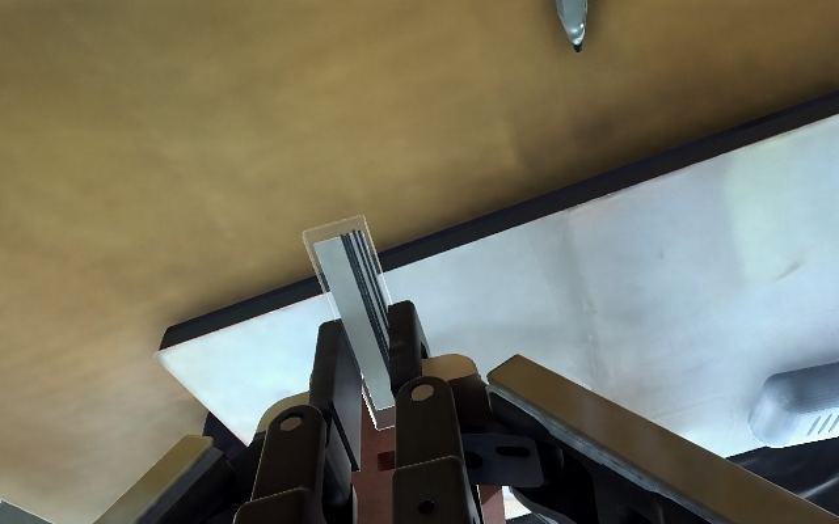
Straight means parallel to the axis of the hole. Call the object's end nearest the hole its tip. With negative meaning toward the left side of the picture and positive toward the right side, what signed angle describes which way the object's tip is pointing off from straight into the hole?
+2°

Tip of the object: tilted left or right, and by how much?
Right by 2°

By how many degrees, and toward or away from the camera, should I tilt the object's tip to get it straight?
16 degrees, away from the camera.

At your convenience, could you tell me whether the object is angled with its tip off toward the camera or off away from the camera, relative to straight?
Toward

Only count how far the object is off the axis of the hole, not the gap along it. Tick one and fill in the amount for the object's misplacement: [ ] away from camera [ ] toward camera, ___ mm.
Away from camera, 8.0 mm

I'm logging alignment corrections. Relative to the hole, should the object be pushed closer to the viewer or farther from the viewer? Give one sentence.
It should be pushed closer to the viewer.

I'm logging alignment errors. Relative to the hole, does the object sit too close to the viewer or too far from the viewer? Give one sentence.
It sits too far from the viewer.
